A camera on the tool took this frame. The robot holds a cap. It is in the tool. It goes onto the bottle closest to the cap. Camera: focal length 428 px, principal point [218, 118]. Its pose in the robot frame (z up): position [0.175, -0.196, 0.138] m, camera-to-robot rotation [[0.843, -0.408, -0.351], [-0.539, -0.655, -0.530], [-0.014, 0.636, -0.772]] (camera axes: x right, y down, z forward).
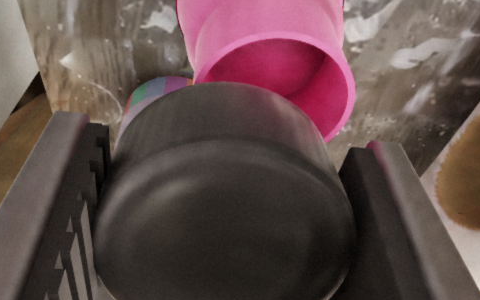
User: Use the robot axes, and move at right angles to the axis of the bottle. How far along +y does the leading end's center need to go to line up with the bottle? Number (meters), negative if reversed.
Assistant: 0.0018
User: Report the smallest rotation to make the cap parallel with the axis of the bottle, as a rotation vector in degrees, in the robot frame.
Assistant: [9, -8, 0]
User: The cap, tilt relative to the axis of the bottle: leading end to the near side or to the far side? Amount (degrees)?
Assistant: Far side, 11.6°
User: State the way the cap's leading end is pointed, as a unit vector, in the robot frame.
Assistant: [-0.13, -0.16, -0.98]
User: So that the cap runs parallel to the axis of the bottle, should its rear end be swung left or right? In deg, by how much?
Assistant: Left, 2.5°
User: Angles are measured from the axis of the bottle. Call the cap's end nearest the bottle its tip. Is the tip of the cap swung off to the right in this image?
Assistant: No.
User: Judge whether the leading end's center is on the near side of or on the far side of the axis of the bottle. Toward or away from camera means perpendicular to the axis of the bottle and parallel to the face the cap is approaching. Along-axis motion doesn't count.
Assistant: Far side
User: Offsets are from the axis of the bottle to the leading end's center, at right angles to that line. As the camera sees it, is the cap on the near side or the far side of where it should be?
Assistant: the far side
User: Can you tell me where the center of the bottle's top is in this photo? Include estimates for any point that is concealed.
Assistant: [272, 104]
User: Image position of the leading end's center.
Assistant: [221, 179]
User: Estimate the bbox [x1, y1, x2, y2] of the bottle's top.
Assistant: [190, 30, 355, 162]
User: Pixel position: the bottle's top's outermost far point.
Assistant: [272, 162]
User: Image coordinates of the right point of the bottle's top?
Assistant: [355, 99]
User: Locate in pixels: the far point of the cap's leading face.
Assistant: [229, 258]
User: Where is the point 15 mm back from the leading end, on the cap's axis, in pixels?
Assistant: [223, 246]
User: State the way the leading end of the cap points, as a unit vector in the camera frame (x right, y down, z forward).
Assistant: [-0.01, -0.46, 0.89]
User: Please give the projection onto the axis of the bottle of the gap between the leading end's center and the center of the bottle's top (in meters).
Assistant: 0.0106 m
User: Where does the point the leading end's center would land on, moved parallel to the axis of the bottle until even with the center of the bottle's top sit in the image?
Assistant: [221, 136]
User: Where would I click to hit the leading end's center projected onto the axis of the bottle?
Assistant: [278, 146]
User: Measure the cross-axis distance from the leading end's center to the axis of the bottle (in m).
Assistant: 0.0117 m
